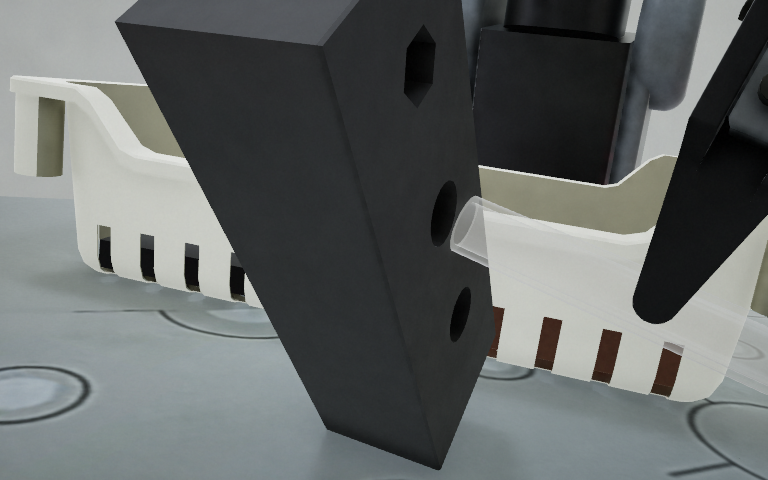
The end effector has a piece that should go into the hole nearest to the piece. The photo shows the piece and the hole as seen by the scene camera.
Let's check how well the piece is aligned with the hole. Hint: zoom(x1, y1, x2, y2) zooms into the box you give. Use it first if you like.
zoom(380, 40, 750, 410)
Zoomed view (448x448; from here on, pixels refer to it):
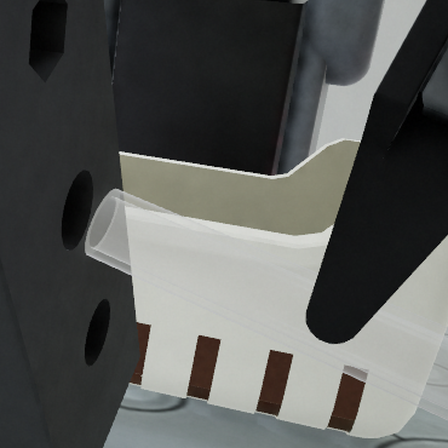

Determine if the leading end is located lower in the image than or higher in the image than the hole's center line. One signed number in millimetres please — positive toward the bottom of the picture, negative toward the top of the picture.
+1.1

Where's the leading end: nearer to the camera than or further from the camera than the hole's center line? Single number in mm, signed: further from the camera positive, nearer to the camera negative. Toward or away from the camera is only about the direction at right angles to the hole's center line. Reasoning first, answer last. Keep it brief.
Leading end at (102, 222), hole at (77, 210)
Gap along the axis ≈ 1.8 mm
Pushed straight in, it lands at (93, 220)
Its miss has a component of 17.1 px further from the camera
Scale that way ≈ 1.83 px/mm
Offset = 17.1 / 1.83 = 9.3 mm
=> +9.3

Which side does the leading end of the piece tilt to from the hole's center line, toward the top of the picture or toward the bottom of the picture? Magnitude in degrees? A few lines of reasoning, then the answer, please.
Leading end at (102, 222)
50 mm back along its center line: (385, 346)
If it were straight, that would be at (406, 287)
The difference has a component of 62.1 px toward the bottom of the picture
At about 6.43 px/mm, that's 62.1 / 6.43 = 9.7 mm
Its tail end leans asin(9.7 / 50) = 11° that way, so its leading end points toward the top of the picture
=> Up, 11°

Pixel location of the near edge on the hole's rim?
(63, 207)

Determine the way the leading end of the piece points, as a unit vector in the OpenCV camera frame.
[-0.84, -0.40, 0.37]
